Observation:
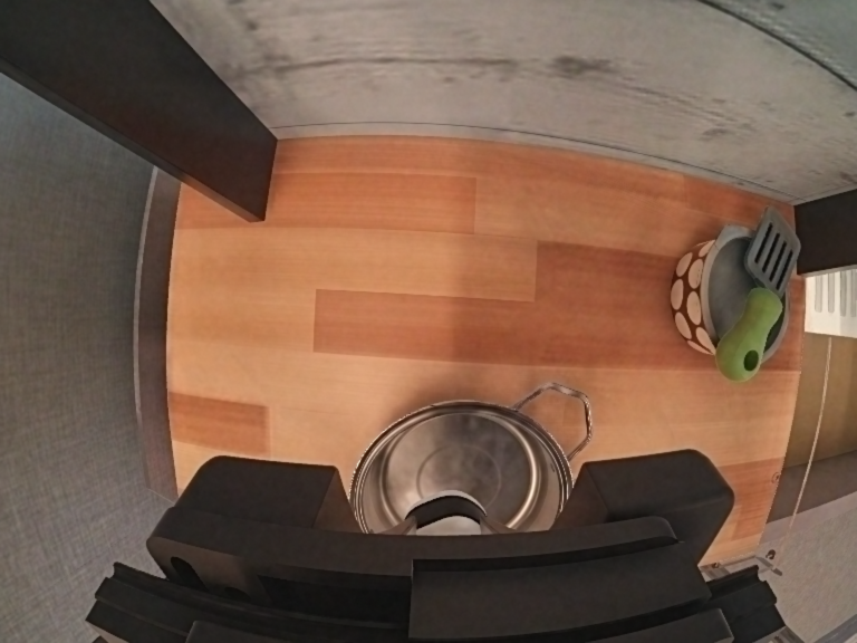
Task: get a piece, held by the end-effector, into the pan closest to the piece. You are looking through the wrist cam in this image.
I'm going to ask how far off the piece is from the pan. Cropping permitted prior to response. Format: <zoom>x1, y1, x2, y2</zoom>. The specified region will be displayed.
<zoom>180, 213, 610, 643</zoom>
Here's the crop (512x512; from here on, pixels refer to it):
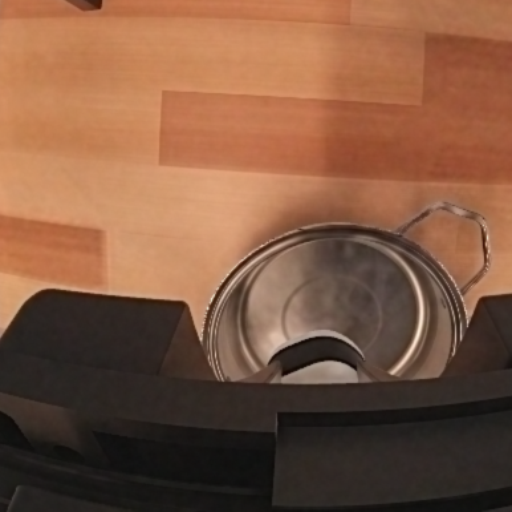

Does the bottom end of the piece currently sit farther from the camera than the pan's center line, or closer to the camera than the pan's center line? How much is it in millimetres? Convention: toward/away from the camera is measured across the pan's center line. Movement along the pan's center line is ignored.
Farther, 4.8 mm

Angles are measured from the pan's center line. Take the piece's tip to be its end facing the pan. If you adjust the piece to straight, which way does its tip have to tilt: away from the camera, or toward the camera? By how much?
Toward the camera, 3 degrees
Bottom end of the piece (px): (316, 370)
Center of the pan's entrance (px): (337, 354)
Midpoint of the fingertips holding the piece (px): (317, 370)
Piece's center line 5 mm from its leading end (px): (316, 377)
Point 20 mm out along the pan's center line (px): (341, 383)
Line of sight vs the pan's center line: 29°
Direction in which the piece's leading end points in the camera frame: [0.01, 0.02, 1.00]
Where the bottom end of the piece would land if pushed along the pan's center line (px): (315, 368)
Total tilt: 4°
